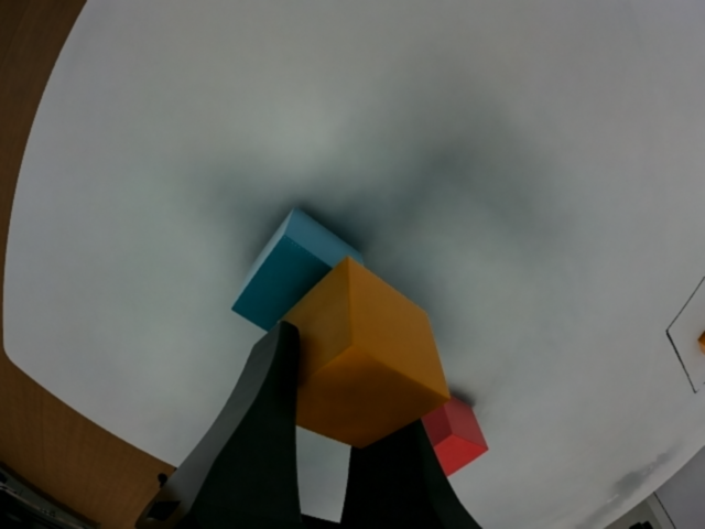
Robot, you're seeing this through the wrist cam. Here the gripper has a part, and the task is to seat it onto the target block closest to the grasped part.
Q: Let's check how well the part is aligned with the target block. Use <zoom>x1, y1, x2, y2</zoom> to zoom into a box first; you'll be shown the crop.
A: <zoom>150, 80, 580, 510</zoom>
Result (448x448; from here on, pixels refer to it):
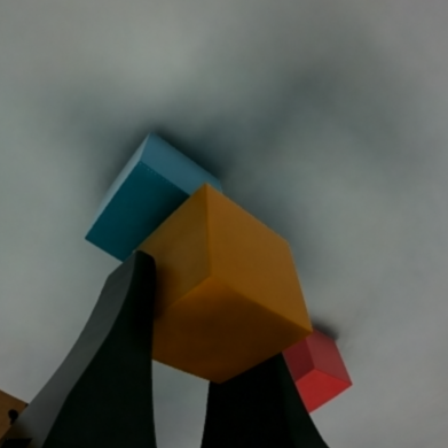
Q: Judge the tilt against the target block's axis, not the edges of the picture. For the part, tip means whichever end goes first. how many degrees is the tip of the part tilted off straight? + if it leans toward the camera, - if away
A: +9°
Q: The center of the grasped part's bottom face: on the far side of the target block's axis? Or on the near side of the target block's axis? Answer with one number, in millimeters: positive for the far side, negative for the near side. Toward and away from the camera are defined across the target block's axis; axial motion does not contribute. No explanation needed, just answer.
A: 0.7
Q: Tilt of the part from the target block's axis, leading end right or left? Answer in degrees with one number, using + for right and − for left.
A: 1
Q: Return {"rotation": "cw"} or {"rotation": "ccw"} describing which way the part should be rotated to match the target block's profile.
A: {"rotation": "ccw"}
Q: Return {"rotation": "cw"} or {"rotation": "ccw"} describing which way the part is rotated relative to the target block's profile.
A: {"rotation": "cw"}
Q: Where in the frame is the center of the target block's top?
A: (154, 232)
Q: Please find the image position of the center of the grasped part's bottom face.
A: (210, 247)
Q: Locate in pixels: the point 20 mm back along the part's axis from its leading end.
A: (212, 290)
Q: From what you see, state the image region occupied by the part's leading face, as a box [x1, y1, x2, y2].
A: [132, 179, 288, 297]
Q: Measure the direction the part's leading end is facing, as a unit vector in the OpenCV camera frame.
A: [-0.04, -0.56, 0.83]
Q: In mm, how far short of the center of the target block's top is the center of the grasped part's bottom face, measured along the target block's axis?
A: 8.4 mm
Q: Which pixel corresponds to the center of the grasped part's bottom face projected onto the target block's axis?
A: (152, 244)
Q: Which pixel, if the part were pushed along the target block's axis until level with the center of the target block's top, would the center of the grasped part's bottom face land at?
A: (208, 234)
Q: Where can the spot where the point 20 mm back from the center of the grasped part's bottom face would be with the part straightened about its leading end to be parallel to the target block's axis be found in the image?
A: (214, 282)
